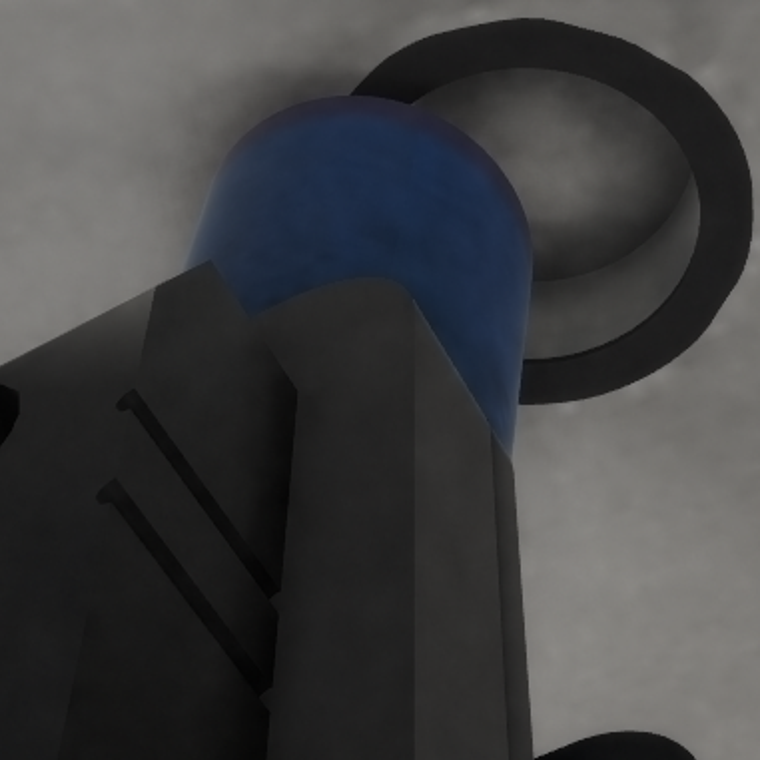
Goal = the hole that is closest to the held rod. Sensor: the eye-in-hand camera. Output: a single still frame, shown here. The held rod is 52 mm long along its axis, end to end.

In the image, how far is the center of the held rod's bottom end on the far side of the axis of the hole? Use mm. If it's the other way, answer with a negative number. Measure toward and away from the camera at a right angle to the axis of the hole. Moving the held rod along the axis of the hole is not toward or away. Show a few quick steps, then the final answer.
Leading end at [369, 244], hole at [525, 221]
Gap along the axis ≈ 4.8 mm
Pushed straight in, it lands at [379, 194]
Its miss has a component of 7.3 px toward the camera
Scale that way ≈ 17.79 px/mm
Offset = 7.3 / 17.79 = 0.4 mm
So: -0.4

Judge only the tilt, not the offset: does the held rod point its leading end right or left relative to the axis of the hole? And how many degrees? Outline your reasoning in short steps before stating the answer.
Leading end at [369, 244]
10 mm back along its center line: [342, 363]
If it were straight, that would be at [347, 362]
The difference has a component of 4.6 px left
At about 22.59 px/mm, that's 4.6 / 22.59 = 0.2 mm
Its tail end leans asin(0.2 / 10) = 1° that way, so its leading end points right
So: Right, 1°
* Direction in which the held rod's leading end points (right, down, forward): [0.10, -0.66, 0.74]
